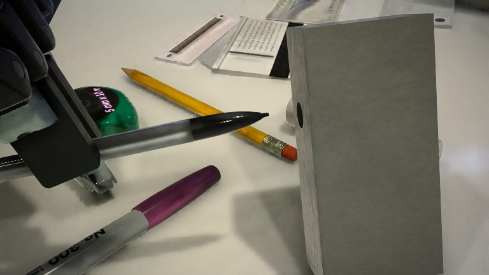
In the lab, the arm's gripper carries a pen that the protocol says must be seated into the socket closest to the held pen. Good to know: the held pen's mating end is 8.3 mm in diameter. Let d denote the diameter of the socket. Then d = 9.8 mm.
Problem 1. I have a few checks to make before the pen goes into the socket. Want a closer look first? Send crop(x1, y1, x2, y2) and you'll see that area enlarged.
crop(170, 20, 340, 190)
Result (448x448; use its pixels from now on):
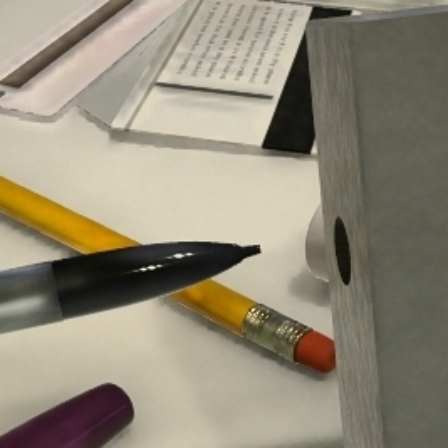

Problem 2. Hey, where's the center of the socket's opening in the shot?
(342, 251)

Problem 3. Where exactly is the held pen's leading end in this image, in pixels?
(260, 248)

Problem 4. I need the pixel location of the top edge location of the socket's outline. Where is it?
(337, 216)

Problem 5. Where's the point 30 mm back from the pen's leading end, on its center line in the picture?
(46, 293)

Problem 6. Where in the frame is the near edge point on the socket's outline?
(349, 250)

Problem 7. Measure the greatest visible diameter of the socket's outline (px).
70 px

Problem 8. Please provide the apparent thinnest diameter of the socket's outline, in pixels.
14 px

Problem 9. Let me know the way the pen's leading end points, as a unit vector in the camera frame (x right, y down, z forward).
[0.98, -0.20, 0.08]

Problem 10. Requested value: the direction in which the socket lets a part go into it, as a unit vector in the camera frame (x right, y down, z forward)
[0.99, -0.13, 0.11]

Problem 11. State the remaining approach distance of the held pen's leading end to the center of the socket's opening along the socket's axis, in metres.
0.0116 m

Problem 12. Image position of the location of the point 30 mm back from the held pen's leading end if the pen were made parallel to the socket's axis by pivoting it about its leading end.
(44, 277)

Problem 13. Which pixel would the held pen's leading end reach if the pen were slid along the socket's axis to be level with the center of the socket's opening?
(341, 238)

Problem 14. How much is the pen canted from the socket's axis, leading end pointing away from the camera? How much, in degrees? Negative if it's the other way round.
-1.6

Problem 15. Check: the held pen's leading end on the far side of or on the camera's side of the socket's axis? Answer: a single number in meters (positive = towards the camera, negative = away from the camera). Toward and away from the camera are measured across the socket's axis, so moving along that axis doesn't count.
0.0008

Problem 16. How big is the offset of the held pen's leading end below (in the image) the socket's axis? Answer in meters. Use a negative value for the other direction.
-0.0018

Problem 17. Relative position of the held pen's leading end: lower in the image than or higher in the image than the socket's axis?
higher
